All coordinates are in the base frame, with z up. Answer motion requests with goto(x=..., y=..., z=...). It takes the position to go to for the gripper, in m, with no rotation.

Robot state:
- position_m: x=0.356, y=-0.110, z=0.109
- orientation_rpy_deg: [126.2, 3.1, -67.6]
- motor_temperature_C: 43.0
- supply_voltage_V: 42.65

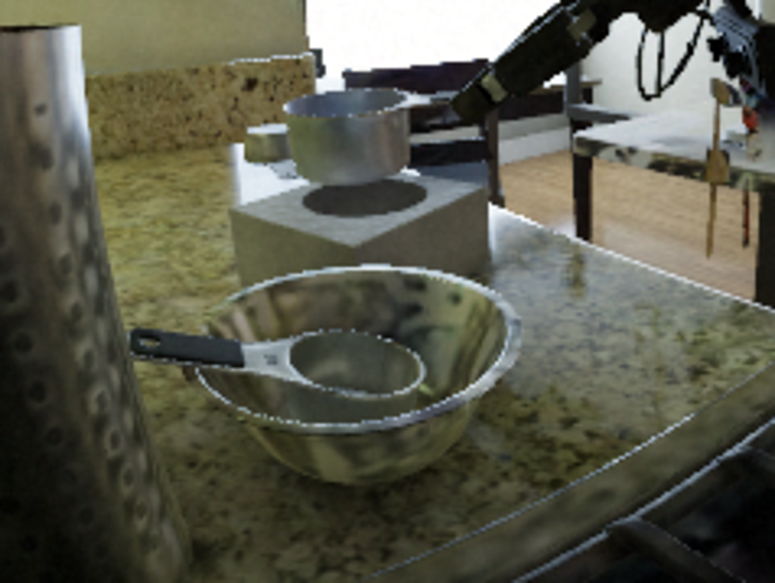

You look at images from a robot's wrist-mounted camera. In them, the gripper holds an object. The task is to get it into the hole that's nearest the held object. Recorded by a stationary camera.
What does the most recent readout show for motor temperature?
43.0 C
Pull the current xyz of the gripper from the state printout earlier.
x=0.356, y=-0.110, z=0.109
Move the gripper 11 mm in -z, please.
goto(x=0.356, y=-0.110, z=0.098)
